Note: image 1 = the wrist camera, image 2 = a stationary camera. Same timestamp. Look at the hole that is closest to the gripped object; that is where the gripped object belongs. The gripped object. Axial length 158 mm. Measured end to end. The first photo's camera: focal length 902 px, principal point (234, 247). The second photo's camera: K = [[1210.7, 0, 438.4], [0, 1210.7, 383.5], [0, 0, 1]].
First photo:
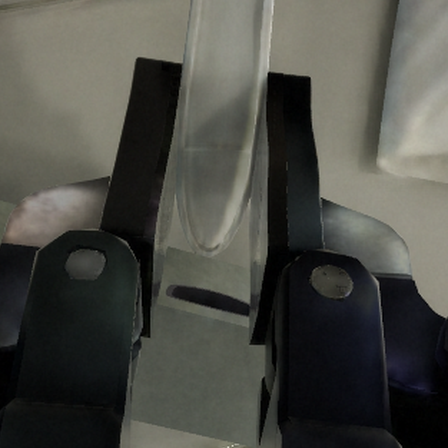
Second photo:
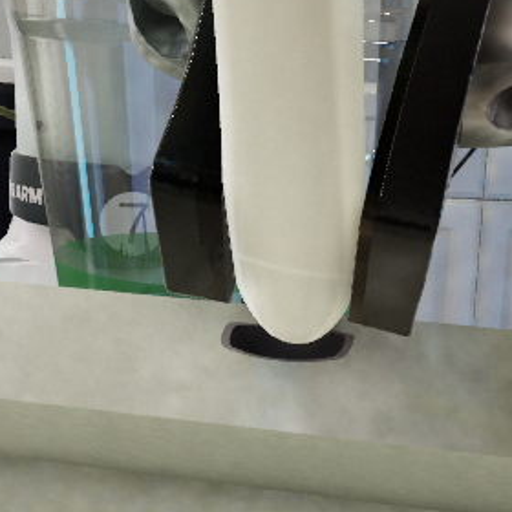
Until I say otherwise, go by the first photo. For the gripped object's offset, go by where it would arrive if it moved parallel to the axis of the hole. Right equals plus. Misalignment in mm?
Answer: -4 mm

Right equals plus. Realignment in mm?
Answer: 4 mm

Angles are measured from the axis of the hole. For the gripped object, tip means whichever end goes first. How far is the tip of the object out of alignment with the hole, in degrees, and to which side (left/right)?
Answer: 13 degrees, right

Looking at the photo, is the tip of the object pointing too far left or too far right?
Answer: It's pointing too far right.

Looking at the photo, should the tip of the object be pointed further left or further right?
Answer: It should be pointed further left.

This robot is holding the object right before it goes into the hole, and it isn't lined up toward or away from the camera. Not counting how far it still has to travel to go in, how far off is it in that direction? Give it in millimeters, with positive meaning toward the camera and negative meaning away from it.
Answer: -1 mm

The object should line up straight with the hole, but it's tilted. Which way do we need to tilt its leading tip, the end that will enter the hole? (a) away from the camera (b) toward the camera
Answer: b

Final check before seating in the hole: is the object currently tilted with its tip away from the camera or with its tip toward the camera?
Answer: It is tilted with its tip 5° away from the camera.

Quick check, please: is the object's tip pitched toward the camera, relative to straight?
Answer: No
